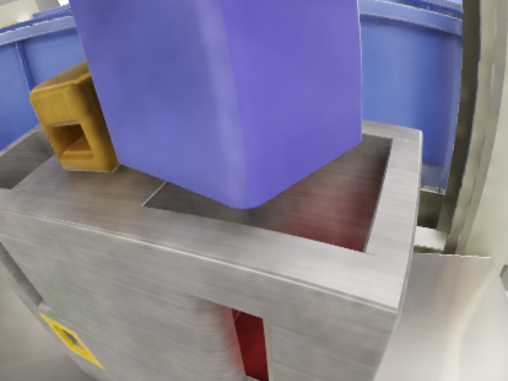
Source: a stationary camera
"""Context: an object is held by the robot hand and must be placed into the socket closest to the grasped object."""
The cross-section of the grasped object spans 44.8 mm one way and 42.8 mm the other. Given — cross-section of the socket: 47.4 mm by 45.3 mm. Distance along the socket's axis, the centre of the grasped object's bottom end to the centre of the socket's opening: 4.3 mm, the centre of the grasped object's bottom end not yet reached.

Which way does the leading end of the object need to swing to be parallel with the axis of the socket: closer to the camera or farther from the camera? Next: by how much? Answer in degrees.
5° farther
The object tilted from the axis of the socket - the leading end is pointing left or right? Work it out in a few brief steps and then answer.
Leading end at [237, 145]
30 mm back along its center line: [216, 17]
If it were straight, that would be at [209, 19]
The difference has a component of 6.9 px right
At about 5.0 px/mm, that's 6.9 / 5.0 = 1.4 mm
Its upper end leans asin(1.4 / 30) = 3° that way, so its leading end points left
So: left
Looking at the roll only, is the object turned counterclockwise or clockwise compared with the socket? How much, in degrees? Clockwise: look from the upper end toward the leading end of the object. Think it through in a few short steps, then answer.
Across its leading end, its midline runs from [164, 181] to [291, 121]
Matched to the socket, that would run from [188, 187] to [270, 118]
So it's rolled about 17° clockwise
So: 17° clockwise
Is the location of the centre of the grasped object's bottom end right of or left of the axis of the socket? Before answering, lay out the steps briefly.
Leading end at [237, 145], socket at [279, 163]
Gap along the axis ≈ 4.3 mm
Pushed straight in, it lands at [240, 161]
Its miss has a component of 38.2 px left
Scale that way ≈ 4.25 px/mm
Offset = 38.2 / 4.25 = 9.0 mm
So: left
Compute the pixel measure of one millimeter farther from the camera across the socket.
2.1
